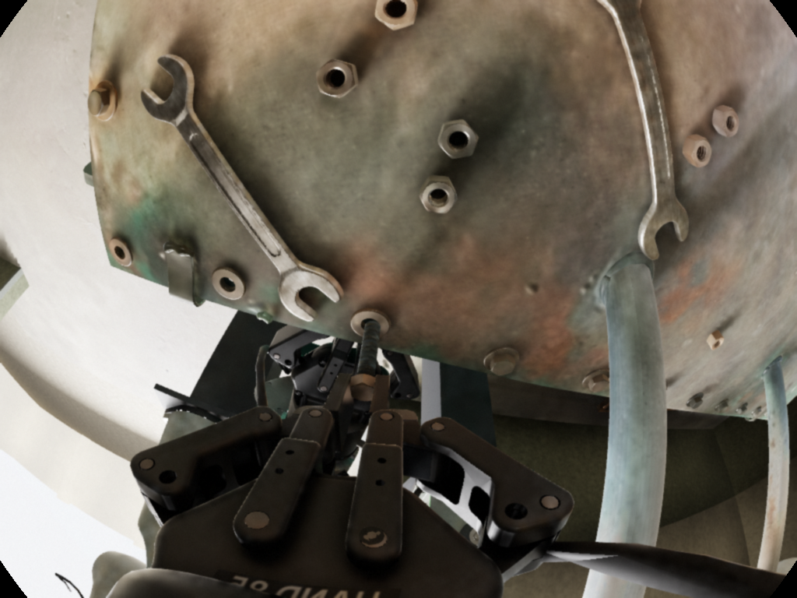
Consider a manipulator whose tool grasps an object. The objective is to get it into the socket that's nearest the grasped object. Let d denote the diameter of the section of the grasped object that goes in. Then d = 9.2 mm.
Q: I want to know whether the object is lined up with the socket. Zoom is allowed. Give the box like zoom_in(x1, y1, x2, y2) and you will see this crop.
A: zoom_in(330, 280, 430, 380)
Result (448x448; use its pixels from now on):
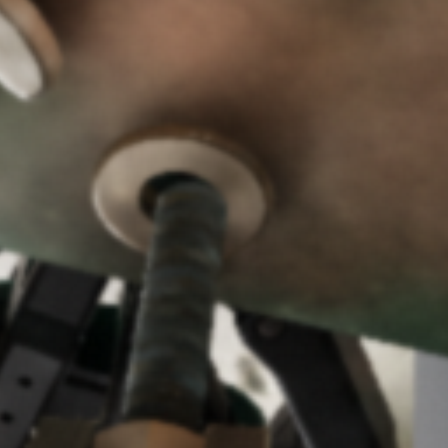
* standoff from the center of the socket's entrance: 3 mm
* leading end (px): [193, 203]

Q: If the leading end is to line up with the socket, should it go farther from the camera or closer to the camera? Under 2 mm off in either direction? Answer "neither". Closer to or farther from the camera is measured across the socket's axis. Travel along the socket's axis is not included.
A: farther

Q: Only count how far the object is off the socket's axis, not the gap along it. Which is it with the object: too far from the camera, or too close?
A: Too close to the camera, 3 mm.
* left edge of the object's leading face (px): [157, 197]
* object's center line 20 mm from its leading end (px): [175, 322]
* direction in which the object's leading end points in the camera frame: [0.05, -0.64, 0.77]
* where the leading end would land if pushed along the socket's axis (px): [195, 188]
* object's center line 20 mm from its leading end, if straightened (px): [173, 320]
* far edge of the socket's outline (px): [175, 231]

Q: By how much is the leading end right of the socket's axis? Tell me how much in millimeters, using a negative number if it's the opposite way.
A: 2

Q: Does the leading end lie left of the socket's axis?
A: no
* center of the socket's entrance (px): [180, 201]
